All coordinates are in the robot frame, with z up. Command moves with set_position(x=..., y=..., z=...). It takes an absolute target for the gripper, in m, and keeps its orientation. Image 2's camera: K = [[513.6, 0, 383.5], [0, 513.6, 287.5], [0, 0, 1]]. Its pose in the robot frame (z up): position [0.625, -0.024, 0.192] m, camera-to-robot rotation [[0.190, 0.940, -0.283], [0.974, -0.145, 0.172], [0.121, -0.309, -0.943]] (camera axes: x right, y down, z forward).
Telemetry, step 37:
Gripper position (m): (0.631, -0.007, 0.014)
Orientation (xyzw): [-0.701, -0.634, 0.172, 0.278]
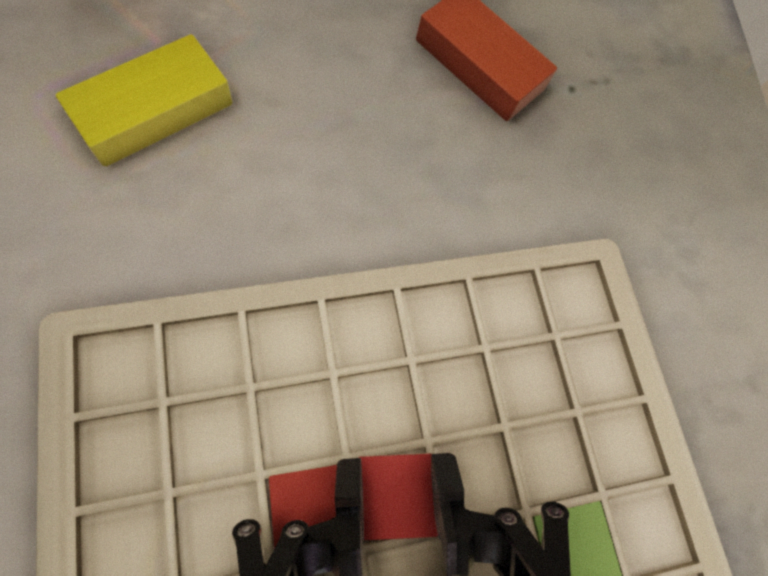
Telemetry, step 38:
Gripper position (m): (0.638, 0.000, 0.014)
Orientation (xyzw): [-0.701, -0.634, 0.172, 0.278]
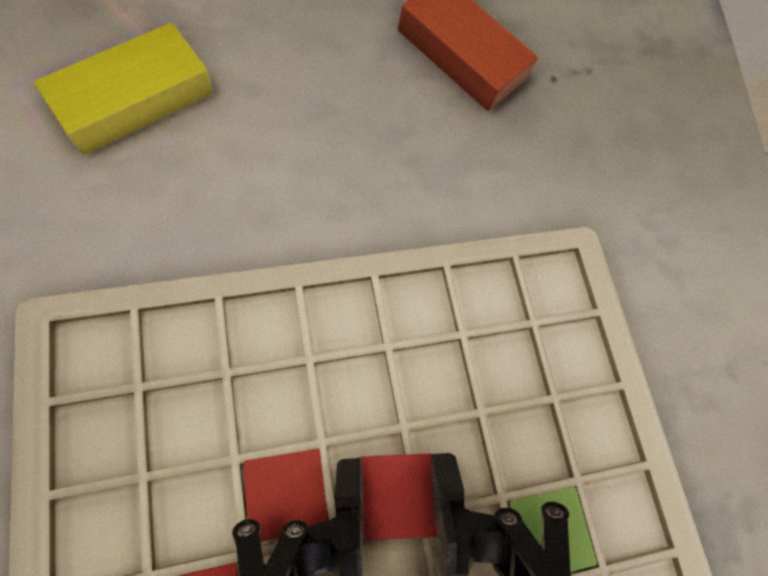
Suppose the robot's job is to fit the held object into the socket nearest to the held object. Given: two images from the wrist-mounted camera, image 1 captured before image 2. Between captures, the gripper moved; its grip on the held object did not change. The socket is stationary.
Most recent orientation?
[-0.701, -0.634, 0.172, 0.278]

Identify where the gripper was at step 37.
(0.631, -0.007, 0.014)

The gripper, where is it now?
(0.638, 0.000, 0.014)

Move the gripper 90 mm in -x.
set_position(x=0.548, y=0.000, z=0.014)
